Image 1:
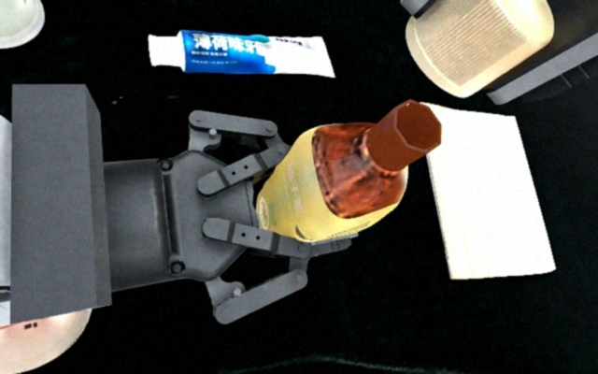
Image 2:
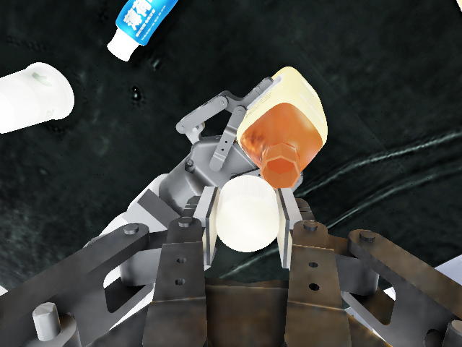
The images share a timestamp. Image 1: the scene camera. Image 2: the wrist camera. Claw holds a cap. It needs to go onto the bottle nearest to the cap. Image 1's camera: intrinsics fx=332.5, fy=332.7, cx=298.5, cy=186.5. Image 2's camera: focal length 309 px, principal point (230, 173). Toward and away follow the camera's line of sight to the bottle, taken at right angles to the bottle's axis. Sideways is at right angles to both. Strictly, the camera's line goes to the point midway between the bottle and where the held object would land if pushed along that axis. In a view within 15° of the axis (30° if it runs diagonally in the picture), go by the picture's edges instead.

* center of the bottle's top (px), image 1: (418, 126)
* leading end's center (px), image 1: (440, 55)
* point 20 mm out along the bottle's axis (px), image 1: (454, 100)
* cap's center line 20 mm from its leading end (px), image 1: (500, 9)
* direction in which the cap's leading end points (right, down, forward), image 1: [-0.45, 0.30, 0.84]
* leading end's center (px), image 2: (248, 201)
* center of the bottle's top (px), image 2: (279, 174)
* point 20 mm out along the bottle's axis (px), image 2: (278, 190)
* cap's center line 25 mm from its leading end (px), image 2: (247, 225)
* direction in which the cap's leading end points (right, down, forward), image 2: [0.06, -0.36, 0.93]
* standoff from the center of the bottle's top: 31.1 mm
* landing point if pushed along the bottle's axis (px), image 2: (254, 175)
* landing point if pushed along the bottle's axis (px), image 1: (387, 105)

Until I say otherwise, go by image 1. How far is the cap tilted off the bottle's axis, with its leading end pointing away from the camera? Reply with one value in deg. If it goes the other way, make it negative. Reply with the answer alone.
-7

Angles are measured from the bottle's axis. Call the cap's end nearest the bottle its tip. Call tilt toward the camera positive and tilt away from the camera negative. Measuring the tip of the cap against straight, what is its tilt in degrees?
+7°

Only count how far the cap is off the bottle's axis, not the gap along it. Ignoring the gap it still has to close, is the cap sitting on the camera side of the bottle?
Yes

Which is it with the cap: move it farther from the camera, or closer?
Move it farther from the camera, 6.1 mm.
